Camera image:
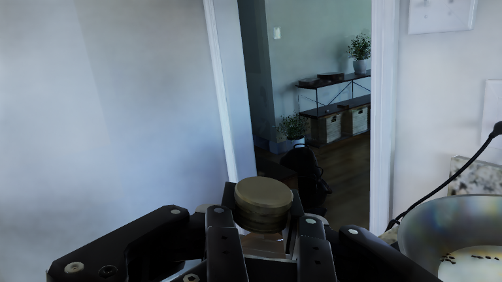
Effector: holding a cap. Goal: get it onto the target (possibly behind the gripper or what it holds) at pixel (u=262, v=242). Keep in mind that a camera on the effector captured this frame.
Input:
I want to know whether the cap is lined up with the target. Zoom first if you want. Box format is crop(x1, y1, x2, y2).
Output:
crop(210, 172, 320, 282)
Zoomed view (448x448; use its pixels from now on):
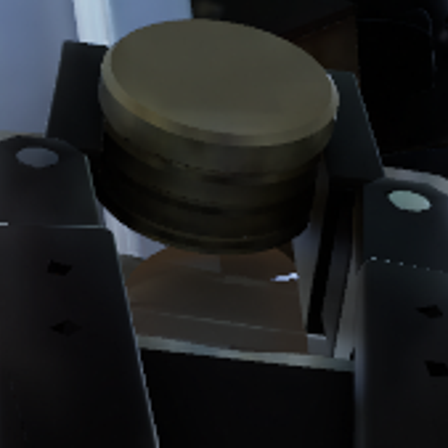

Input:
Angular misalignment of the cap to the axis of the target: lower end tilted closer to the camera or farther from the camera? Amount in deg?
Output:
Farther, 3°

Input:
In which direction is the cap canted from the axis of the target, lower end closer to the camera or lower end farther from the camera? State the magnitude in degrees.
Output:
Farther, 3°

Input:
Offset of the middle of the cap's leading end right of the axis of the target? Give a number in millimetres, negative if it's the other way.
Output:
1

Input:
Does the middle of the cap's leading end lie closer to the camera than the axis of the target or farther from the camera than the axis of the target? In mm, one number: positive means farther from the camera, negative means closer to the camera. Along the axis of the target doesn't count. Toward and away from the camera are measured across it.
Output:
1

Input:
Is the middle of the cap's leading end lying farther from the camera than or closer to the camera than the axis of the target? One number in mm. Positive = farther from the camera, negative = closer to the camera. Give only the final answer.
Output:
1

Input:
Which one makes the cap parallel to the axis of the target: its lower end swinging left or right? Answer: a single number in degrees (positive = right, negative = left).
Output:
13

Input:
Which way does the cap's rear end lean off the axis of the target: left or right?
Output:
Right

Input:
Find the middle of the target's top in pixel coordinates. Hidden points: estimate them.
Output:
[211, 288]

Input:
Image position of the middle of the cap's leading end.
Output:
[203, 182]

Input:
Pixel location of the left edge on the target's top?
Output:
[120, 299]

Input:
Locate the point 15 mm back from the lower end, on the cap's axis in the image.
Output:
[219, 85]

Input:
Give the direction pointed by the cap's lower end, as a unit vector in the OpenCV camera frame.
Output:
[-0.13, 0.93, 0.35]

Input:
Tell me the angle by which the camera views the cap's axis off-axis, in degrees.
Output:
56°

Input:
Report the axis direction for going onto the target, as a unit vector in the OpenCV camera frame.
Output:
[0.11, 0.95, 0.31]

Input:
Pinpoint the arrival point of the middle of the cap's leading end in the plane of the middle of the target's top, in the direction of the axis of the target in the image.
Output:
[215, 286]

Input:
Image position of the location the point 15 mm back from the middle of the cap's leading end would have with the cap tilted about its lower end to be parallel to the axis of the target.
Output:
[191, 82]

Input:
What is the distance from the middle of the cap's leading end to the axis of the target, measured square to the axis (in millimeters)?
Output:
1 mm

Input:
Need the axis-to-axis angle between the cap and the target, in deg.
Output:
14°
